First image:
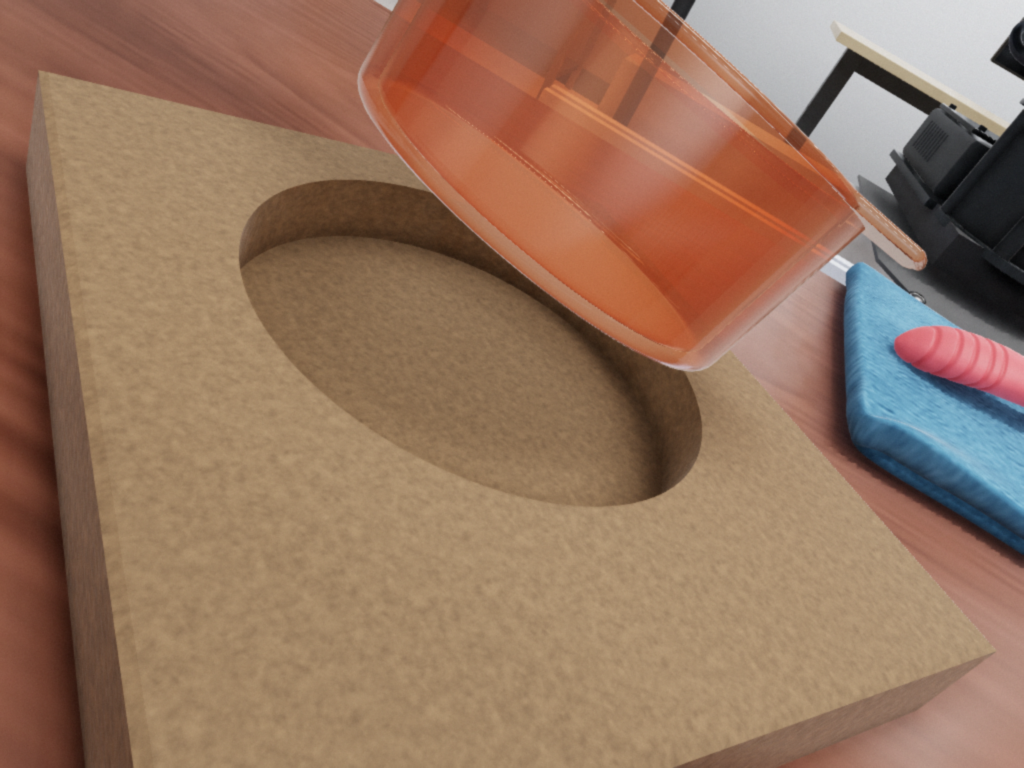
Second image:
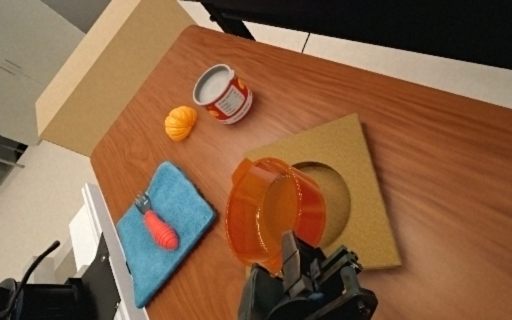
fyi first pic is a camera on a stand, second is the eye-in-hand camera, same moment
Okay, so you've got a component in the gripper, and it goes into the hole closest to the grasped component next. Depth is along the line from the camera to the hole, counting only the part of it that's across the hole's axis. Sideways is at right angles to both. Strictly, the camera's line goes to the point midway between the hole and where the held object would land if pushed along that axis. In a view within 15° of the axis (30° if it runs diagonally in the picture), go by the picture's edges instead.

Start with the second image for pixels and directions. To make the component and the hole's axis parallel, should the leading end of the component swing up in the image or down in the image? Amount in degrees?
down, 11°
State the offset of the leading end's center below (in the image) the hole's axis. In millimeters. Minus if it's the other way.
16
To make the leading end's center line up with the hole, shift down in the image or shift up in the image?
up
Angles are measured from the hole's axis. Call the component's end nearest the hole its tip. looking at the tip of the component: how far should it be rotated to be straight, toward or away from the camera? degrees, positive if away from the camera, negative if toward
+11°
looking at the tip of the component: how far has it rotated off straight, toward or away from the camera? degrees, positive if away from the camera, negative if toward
-11°
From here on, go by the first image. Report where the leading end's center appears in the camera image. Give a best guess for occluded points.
x=537, y=224
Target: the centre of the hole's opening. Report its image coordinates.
x=490, y=317
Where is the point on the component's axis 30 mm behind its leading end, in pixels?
x=646, y=91
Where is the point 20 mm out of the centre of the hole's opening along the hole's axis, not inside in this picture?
x=540, y=222
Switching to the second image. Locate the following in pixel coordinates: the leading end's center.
x=288, y=216
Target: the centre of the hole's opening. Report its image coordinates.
x=302, y=204
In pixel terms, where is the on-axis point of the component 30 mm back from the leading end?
x=264, y=210
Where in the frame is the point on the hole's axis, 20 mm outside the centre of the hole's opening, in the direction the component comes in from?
x=293, y=198
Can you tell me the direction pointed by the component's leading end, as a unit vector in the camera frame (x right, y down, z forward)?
[0.73, 0.29, 0.62]
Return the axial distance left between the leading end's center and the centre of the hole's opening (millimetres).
13 mm
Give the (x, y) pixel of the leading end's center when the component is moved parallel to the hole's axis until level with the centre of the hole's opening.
x=294, y=219
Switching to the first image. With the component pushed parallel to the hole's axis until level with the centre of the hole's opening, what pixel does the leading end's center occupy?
x=507, y=281
